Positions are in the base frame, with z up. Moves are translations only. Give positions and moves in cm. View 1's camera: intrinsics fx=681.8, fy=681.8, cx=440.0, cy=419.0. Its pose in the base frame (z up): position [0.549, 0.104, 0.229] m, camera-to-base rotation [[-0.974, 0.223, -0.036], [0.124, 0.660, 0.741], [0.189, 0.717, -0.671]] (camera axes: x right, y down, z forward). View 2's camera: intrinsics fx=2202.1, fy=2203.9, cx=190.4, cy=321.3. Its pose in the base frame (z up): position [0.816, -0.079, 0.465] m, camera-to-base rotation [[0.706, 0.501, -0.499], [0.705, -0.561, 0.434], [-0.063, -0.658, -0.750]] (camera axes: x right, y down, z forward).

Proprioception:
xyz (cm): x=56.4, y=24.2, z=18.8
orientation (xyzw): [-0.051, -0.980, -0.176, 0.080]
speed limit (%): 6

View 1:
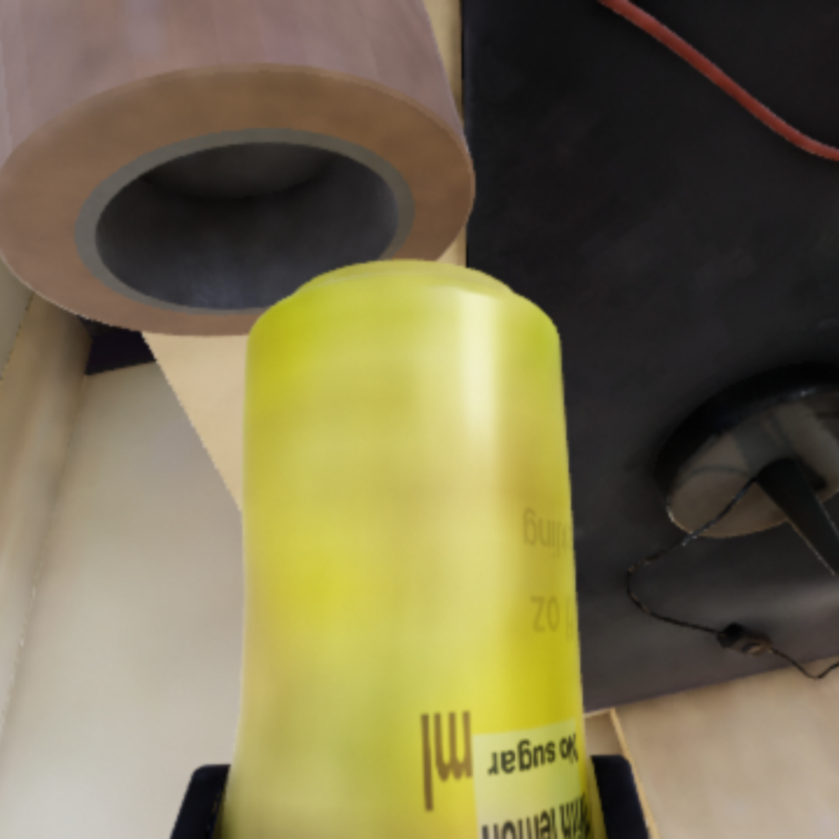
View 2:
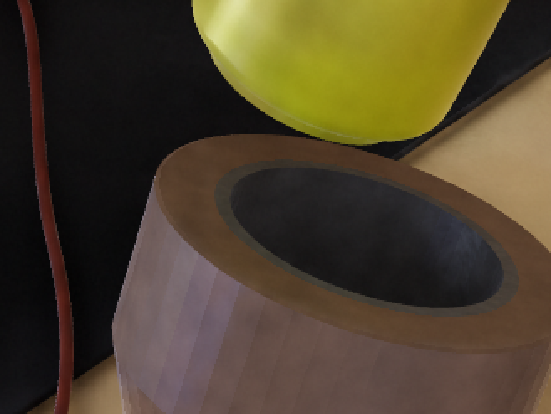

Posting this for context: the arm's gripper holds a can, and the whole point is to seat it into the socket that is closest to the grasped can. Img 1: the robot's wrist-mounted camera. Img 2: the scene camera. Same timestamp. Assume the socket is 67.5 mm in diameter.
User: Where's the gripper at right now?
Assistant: x=56.4, y=24.2, z=18.8

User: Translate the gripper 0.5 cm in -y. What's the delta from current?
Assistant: x=0.0, y=-0.5, z=0.0
